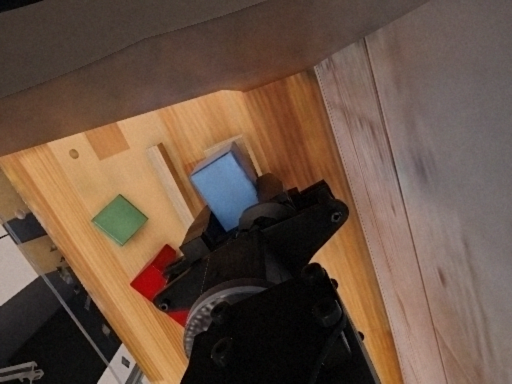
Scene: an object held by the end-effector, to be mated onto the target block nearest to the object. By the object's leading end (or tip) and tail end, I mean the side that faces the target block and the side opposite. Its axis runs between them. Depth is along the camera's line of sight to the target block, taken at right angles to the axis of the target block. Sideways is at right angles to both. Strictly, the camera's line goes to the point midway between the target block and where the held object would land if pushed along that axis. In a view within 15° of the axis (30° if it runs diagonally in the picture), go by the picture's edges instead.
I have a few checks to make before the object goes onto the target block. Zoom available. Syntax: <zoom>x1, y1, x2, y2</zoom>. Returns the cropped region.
<zoom>140, 70, 340, 270</zoom>
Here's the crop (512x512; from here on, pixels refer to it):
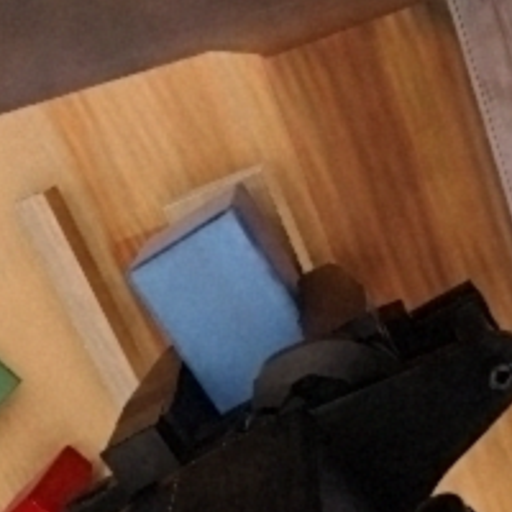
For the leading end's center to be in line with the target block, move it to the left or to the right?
Left
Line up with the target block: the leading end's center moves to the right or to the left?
Left
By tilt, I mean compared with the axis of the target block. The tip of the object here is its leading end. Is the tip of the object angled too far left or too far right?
Too far left
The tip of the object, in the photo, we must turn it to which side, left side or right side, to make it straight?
right
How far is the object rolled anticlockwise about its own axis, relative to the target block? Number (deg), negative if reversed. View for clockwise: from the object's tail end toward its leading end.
8.7
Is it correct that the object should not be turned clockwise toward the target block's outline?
No
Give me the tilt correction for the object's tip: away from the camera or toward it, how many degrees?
Toward the camera, 4.5°
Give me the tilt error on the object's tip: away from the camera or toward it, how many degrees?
Away from the camera, 4.5°
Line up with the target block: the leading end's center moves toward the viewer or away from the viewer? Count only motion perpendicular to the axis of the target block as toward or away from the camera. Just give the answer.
Toward
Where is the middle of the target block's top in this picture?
(256, 292)
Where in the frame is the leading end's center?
(254, 306)
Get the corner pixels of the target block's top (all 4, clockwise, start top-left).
(160, 207), (260, 166), (347, 371), (252, 402)
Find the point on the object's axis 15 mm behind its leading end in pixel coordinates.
(250, 324)
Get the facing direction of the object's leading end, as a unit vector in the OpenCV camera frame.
[0.01, -0.30, 0.95]
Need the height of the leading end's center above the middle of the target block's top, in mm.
3.2
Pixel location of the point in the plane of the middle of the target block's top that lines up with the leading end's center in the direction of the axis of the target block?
(256, 301)
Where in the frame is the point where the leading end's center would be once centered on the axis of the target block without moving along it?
(254, 295)
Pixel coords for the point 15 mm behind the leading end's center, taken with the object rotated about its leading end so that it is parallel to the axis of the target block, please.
(245, 326)
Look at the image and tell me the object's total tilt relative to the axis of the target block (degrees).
5.4
